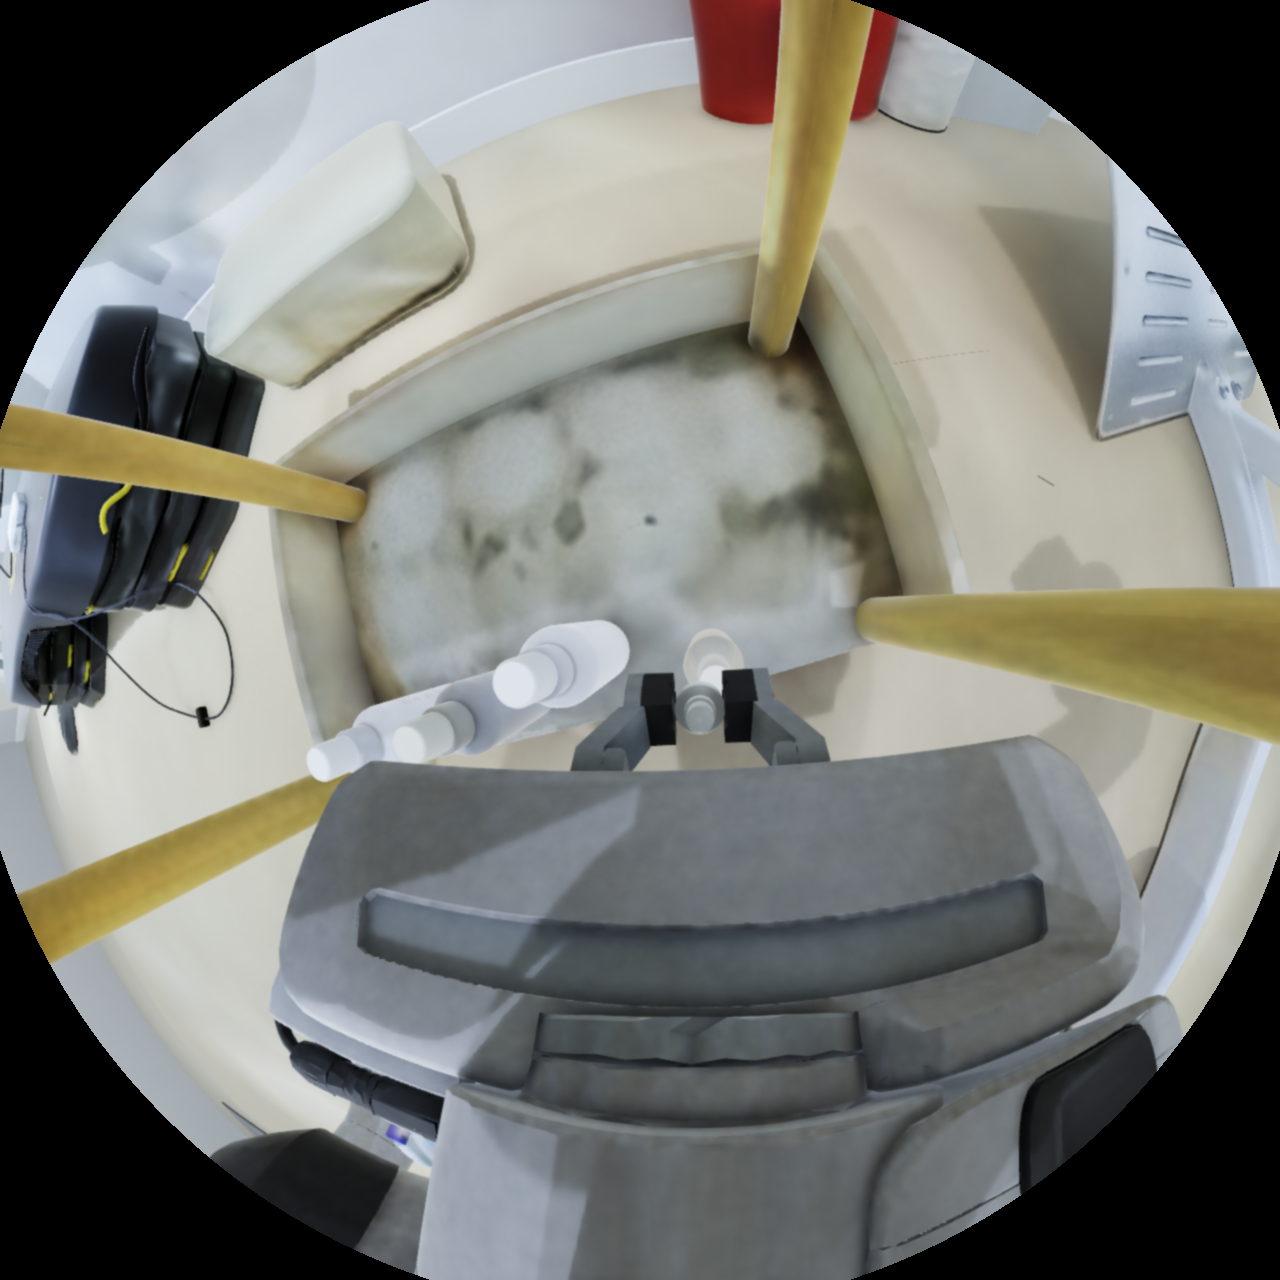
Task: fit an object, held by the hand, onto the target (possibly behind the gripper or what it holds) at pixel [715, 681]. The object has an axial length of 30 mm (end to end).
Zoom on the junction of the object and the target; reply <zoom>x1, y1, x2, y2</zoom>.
<zoom>630, 630, 770, 770</zoom>
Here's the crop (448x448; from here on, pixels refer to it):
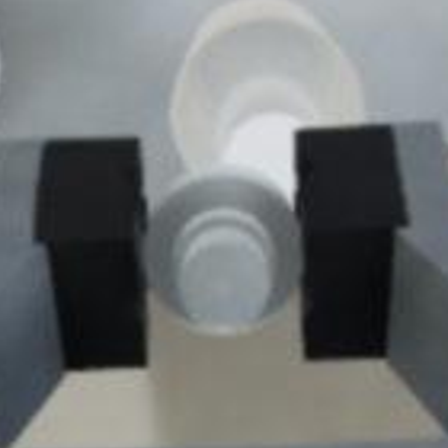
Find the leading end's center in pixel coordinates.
[223, 237]
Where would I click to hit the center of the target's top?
[274, 163]
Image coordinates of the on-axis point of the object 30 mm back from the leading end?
[224, 286]
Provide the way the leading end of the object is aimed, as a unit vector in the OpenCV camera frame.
[0.12, 0.00, 0.99]
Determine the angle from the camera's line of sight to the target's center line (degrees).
9°
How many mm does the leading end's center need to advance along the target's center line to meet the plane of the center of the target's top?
Unclear when looking along the axis: roughly 0 to 15 mm. A look from the side would help.
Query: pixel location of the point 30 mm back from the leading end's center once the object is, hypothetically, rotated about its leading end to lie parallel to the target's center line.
[218, 308]
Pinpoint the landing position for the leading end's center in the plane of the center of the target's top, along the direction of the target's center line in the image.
[223, 228]
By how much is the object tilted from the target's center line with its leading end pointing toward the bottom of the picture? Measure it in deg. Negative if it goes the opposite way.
+4
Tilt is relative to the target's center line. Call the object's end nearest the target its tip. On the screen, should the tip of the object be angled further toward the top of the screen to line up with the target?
Yes
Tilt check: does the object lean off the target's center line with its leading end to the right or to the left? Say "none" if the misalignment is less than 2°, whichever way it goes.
none
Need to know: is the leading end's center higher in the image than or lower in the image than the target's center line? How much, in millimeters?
lower, 7 mm
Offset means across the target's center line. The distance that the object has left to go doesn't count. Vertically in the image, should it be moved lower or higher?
Higher
